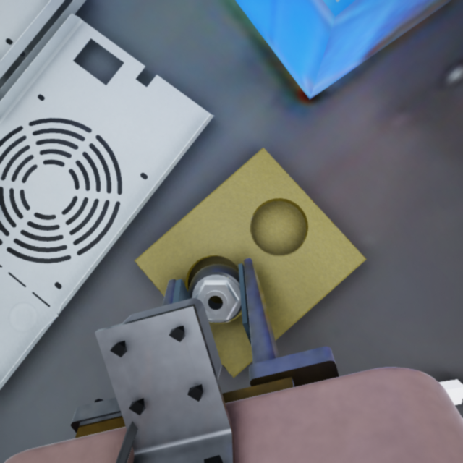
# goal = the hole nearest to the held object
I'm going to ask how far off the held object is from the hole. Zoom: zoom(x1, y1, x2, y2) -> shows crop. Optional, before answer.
zoom(170, 230, 290, 350)
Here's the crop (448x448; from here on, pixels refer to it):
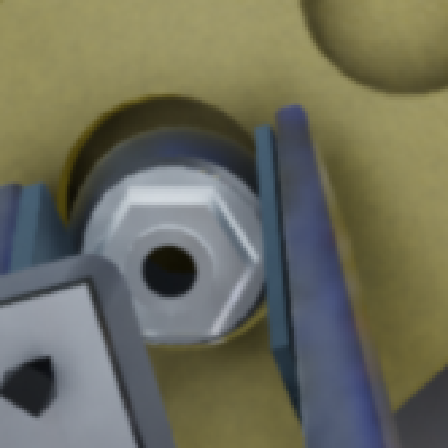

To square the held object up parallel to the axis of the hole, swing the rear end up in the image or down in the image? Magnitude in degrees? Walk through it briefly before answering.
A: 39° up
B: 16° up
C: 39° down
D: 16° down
Leading end at (182, 233)
10 mm back along its center line: (173, 258)
If it were straight, that would be at (175, 236)
The difference has a component of 21.3 px down in the image
At about 7.87 px/mm, that's 21.3 / 7.87 = 2.7 mm
Its rear end leans asin(2.7 / 10) = 16° that way, so its leading end points up in the image
So: B

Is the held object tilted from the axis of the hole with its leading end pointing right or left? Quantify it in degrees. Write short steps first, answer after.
Leading end at (182, 233)
10 mm back along its center line: (173, 258)
If it were straight, that would be at (175, 236)
The difference has a component of 2.3 px left
At about 7.77 px/mm, that's 2.3 / 7.77 = 0.3 mm
Its rear end leans asin(0.3 / 10) = 2° that way, so its leading end points right
So: Right, 2°

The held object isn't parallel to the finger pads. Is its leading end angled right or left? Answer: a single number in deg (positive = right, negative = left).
0

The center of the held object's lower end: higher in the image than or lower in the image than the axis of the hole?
Lower

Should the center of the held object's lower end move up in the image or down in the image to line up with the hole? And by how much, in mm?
Up, 3.7 mm

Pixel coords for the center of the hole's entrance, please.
(164, 202)

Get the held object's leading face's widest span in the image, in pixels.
220 px

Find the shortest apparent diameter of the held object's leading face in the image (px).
208 px

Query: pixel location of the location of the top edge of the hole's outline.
(164, 94)

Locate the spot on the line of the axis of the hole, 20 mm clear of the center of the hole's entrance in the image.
(150, 207)

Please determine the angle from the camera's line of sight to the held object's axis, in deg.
20°

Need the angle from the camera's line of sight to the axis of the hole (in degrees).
5°

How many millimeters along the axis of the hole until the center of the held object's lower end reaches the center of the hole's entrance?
Can't tell exactly when looking along the axis: about 0 to 23 mm. A side view would help.

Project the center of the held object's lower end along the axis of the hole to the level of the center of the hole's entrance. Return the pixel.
(187, 229)
